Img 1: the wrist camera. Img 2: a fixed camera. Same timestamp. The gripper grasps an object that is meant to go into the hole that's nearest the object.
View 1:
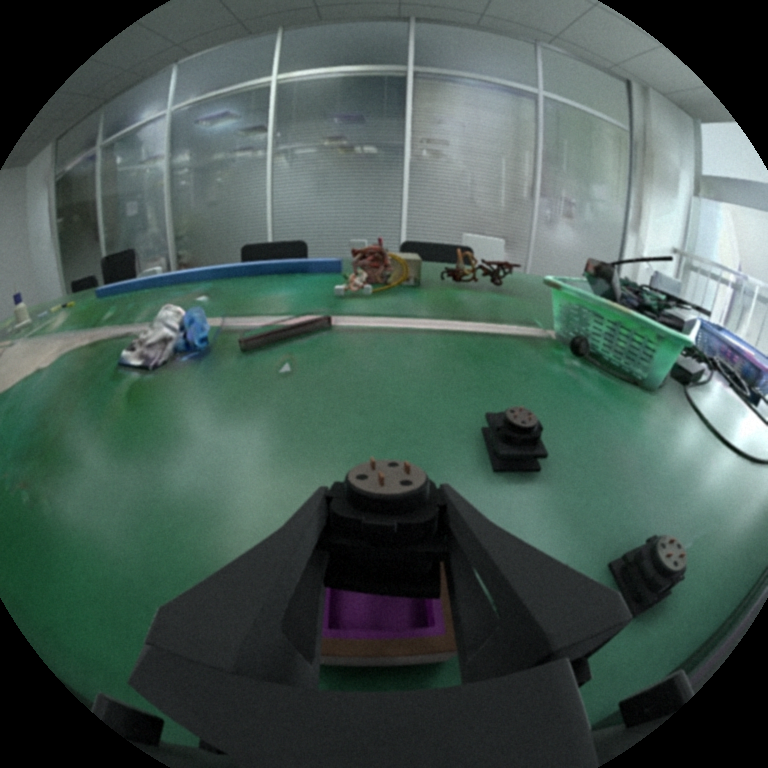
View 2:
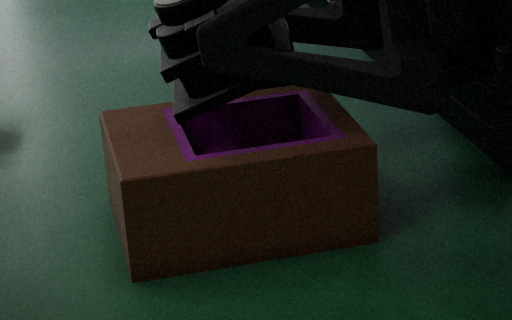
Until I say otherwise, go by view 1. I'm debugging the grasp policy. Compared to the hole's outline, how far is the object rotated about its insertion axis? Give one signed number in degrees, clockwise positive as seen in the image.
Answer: 10°
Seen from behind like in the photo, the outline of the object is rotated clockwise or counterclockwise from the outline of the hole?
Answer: clockwise
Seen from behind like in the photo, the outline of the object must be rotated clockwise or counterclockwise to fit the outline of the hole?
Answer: counterclockwise
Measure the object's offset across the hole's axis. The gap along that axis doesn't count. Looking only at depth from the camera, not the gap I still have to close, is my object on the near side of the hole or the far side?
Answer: It's on the far side.
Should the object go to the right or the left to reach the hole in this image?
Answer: The left
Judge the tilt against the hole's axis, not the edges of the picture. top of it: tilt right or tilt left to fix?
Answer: right
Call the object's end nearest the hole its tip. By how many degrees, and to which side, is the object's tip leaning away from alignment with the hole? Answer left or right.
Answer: 3 degrees, right
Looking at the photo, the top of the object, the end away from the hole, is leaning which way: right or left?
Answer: left
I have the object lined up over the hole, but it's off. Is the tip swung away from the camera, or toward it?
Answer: Toward the camera.
